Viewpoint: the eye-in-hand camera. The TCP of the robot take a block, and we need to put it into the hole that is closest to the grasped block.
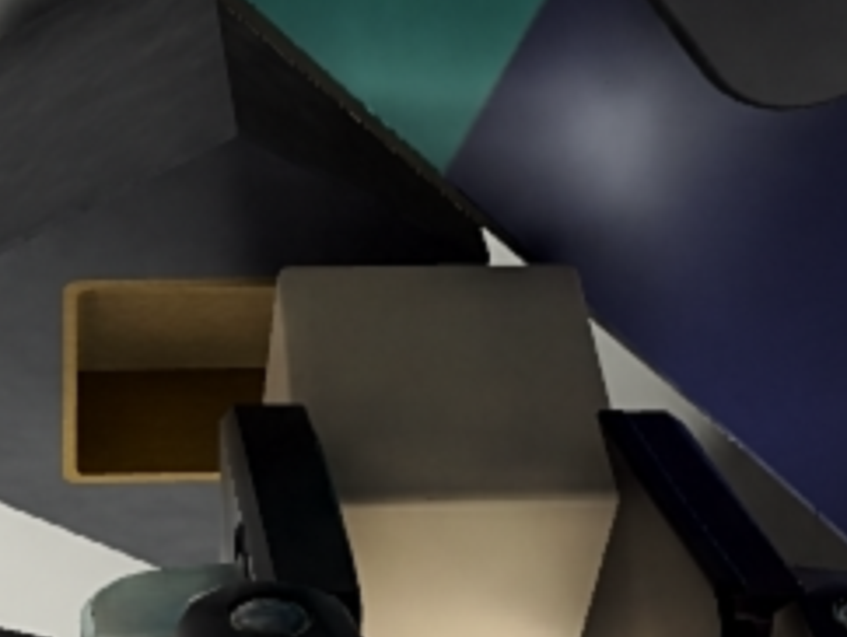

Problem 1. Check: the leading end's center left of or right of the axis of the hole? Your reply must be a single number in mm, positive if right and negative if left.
18

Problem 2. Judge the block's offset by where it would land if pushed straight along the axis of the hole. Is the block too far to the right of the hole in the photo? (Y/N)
Y

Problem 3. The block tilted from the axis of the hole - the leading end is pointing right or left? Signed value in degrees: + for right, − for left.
1.1

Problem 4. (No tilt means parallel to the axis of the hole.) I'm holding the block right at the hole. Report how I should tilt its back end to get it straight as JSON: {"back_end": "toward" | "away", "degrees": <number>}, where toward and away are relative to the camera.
{"back_end": "toward", "degrees": 5.6}

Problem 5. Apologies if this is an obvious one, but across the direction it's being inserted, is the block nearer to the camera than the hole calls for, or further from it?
nearer

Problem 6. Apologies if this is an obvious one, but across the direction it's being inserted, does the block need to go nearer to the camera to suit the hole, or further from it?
further

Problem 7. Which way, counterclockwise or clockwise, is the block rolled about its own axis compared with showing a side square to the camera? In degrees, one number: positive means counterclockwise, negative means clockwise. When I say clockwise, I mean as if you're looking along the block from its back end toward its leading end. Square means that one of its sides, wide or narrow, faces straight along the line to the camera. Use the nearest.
-15.9
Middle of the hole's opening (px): (222, 383)
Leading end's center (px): (411, 350)
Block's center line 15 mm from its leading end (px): (435, 466)
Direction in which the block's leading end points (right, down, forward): [-0.03, -0.72, 0.70]
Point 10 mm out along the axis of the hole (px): (230, 448)
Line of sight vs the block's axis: 43.8°
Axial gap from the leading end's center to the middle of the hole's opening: 6 mm
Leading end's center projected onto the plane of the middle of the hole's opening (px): (401, 313)
